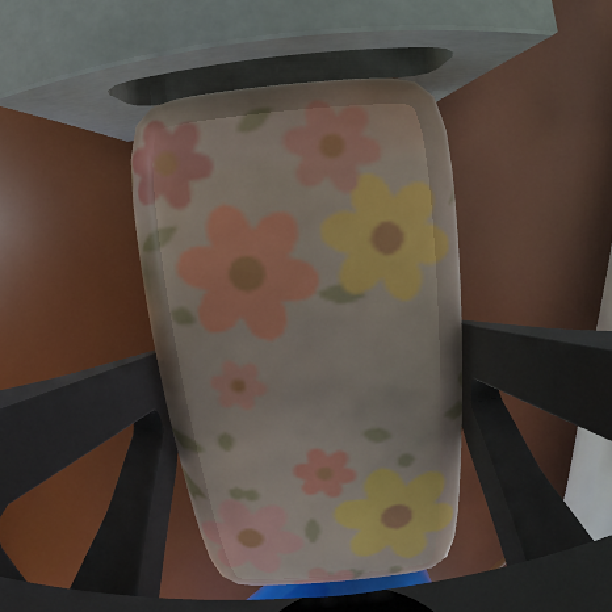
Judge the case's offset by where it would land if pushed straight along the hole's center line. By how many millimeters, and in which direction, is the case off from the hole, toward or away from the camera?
6 mm away from the camera

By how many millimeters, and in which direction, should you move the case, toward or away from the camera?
6 mm toward the camera
